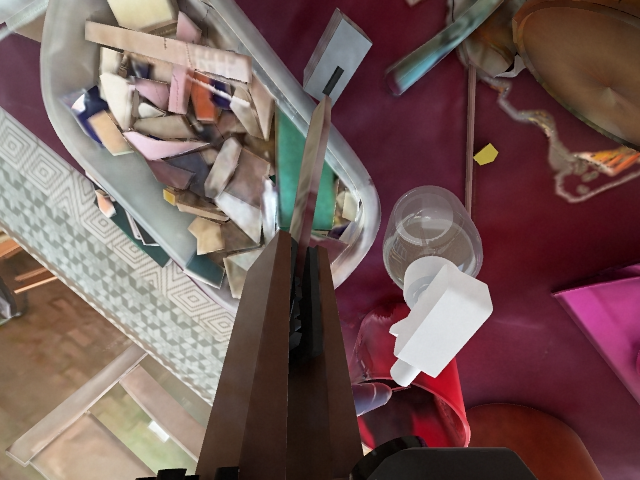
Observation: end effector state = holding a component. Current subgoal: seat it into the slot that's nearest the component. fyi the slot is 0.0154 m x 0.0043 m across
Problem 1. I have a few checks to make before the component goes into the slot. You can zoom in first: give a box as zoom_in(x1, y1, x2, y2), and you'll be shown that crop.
zoom_in(260, 40, 400, 180)
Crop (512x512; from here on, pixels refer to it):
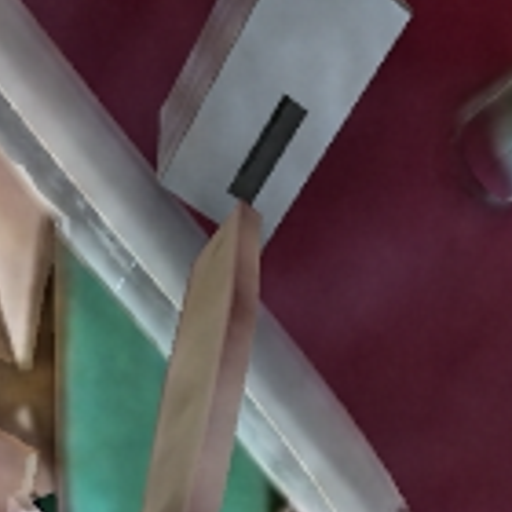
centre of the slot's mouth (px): (266, 152)
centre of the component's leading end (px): (226, 238)
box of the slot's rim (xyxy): [226, 93, 308, 207]
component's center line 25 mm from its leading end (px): (207, 346)
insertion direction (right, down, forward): [-0.03, -0.72, 0.69]
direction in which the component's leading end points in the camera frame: [0.11, -0.84, 0.53]
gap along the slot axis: 12.8 mm
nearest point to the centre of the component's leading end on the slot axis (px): (272, 181)
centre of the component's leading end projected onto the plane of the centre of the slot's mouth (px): (223, 207)
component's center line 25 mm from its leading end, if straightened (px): (233, 311)

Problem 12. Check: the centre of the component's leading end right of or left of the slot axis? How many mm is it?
left, 7.6 mm

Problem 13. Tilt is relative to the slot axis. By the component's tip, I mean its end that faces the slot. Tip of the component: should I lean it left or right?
Left.

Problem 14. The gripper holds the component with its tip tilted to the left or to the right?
The tip is tilted to the right.

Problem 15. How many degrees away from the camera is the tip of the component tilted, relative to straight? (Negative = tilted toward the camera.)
-10°

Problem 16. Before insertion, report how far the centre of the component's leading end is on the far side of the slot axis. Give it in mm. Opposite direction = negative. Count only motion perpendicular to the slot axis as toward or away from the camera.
6.4

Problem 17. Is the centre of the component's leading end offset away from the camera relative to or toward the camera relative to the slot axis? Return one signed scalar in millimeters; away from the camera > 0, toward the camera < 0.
6.4
